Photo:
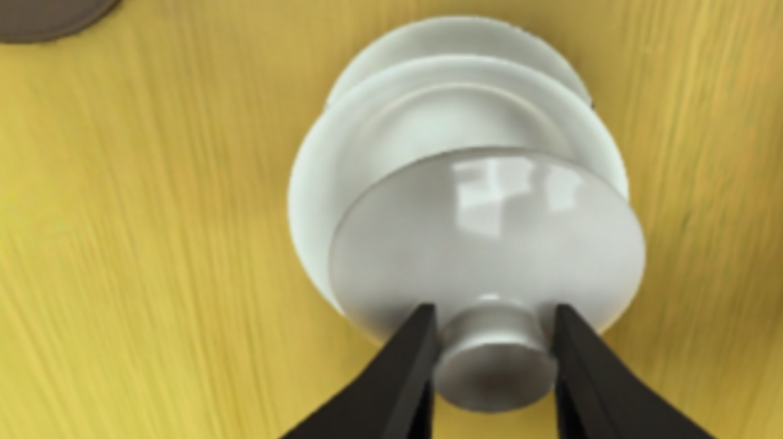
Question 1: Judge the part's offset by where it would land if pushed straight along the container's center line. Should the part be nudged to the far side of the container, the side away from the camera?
No

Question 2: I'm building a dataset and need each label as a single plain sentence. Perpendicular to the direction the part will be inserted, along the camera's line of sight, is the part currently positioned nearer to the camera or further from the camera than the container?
It is positioned further from the camera.

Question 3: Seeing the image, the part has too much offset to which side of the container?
The right

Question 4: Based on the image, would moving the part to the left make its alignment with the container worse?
No

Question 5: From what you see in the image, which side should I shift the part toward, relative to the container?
The left

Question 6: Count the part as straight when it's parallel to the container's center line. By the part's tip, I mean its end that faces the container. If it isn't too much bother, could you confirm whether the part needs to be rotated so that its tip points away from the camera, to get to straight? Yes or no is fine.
Yes
